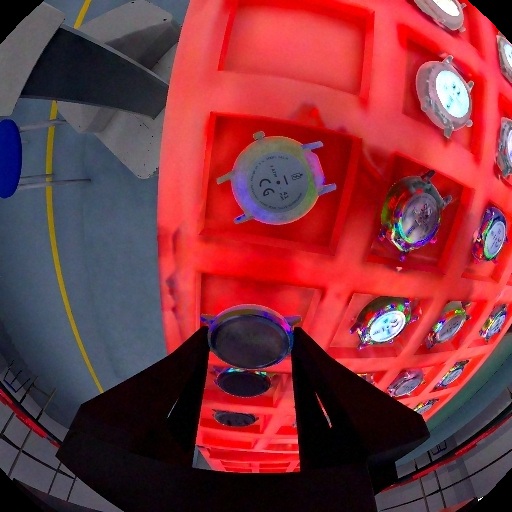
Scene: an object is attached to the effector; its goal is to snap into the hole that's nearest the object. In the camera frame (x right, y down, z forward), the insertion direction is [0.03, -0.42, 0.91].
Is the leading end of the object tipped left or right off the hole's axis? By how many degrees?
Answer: 0°
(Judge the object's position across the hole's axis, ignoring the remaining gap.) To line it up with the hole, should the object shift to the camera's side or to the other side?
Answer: the other side
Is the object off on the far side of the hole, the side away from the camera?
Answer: No
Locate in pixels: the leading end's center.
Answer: (251, 330)
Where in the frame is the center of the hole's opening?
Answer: (253, 321)
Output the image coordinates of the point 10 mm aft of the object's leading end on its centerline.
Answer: (250, 344)
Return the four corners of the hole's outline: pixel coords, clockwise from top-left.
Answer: (195, 270), (323, 289), (297, 357), (195, 344)
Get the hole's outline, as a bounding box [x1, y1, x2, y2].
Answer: [195, 270, 323, 357]
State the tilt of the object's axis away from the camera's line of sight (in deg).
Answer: 43°
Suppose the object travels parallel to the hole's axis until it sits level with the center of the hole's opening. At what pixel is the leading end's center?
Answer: (252, 315)
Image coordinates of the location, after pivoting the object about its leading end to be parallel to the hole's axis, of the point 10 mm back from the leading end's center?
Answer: (250, 344)
